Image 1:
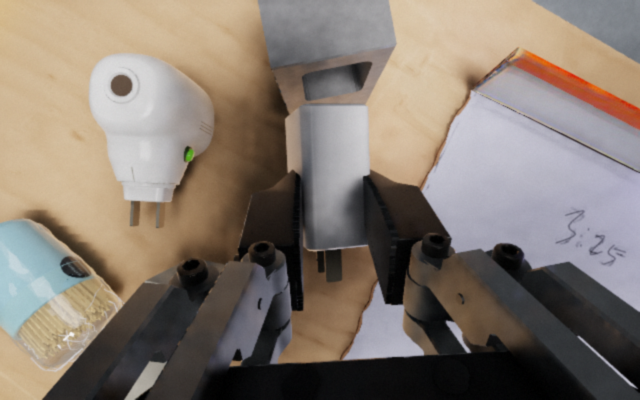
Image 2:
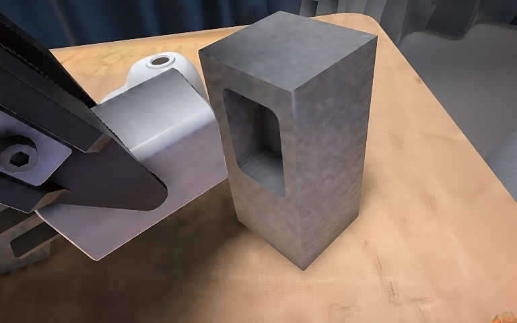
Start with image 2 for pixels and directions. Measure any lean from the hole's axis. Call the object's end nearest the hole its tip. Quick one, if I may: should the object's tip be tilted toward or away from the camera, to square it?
Away

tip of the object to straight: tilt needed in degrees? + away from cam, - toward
+10°

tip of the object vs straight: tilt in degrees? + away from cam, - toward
-10°

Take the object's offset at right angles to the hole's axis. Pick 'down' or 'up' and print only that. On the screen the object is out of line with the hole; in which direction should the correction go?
down

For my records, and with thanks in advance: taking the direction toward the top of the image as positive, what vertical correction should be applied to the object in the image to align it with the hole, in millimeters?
-14.2 mm
